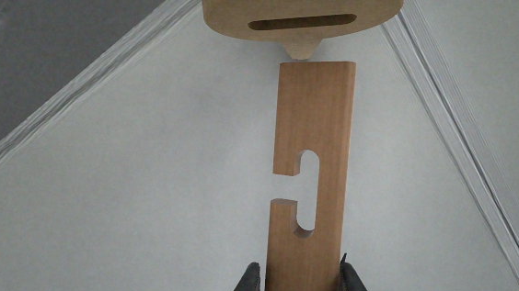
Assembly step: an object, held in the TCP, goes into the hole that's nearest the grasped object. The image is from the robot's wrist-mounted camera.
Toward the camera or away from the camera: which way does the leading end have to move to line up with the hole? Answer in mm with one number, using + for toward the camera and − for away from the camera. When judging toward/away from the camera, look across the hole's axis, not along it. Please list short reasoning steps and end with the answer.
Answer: Leading end at (316, 65), hole at (301, 22)
Gap along the axis ≈ 9.9 mm
Pushed straight in, it lands at (315, 35)
Its miss has a component of 13.6 px away from the camera
Scale that way ≈ 0.75 px/mm
Offset = 13.6 / 0.75 = 18.1 mm
Final answer: 18.1
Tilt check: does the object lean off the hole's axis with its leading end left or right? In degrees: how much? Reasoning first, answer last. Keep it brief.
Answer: Leading end at (316, 65)
50 mm back along its center line: (306, 201)
If it were straight, that would be at (321, 194)
The difference has a component of 14.9 px left
At about 2.58 px/mm, that's 14.9 / 2.58 = 5.8 mm
Its rear end leans asin(5.8 / 50) = 7° that way, so its leading end points right
Final answer: 7° right
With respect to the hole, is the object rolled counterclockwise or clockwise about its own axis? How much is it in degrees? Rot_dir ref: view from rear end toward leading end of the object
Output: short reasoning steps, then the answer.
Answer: Across its leading end, its midline runs from (280, 65) to (356, 64)
Matched to the hole, that would run from (278, 62) to (355, 67)
So it's rolled about 16° counterclockwise
Final answer: 16° counterclockwise
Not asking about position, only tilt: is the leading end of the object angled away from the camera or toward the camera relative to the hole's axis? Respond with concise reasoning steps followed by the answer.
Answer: If it were straight, the object would be seen about 85° from end-on
It's seen about 75° from end-on
Its rear end leans 85 - 75 = 10° toward the camera, so its leading end points away from the camera
Final answer: away
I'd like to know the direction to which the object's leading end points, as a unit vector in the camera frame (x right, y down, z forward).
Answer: [0.07, -1.00, -0.06]
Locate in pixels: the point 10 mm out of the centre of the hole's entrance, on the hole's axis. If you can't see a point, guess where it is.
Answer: (303, 60)
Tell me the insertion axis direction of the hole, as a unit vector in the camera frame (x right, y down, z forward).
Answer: [-0.06, -0.97, -0.23]
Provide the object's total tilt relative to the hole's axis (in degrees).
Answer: 12
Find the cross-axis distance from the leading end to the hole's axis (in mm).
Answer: 18.6
